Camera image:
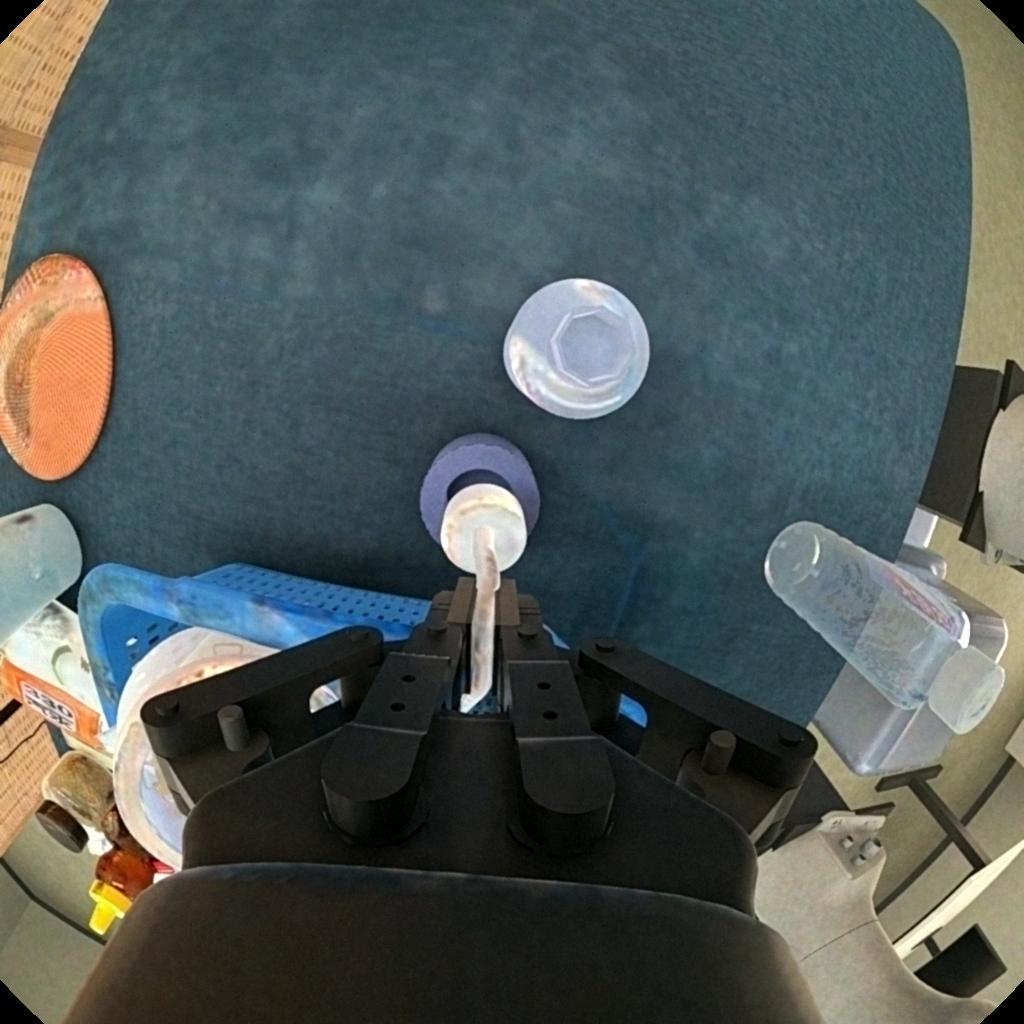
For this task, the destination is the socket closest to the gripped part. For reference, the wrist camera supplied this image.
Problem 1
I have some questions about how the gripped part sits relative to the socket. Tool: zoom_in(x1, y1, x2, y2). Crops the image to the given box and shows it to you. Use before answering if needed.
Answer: zoom_in(380, 410, 650, 680)
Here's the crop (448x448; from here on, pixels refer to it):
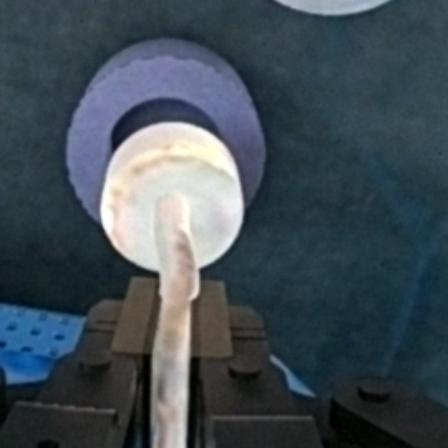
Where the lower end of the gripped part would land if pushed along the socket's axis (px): (173, 145)
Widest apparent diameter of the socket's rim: 119 px
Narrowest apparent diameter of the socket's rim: 113 px
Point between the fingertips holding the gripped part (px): (175, 339)
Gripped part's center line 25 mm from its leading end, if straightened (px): (171, 218)
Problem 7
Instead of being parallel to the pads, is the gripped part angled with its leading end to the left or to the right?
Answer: Left
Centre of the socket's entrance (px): (165, 155)
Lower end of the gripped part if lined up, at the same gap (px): (163, 193)
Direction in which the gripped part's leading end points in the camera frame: [-0.05, -0.41, 0.91]
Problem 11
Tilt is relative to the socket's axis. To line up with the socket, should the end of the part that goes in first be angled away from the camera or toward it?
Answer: away
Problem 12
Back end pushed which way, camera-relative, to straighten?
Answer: Toward the camera.
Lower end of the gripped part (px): (172, 181)
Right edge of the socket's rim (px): (224, 158)
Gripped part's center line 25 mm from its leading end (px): (171, 232)
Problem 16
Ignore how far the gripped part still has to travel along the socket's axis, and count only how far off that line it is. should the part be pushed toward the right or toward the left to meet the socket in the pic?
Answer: toward the left
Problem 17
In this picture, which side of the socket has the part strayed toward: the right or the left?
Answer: It has strayed toward the right.
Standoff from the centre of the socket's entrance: 31.7 mm
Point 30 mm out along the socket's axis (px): (163, 190)
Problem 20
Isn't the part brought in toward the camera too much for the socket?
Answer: Yes
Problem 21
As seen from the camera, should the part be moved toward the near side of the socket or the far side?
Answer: far
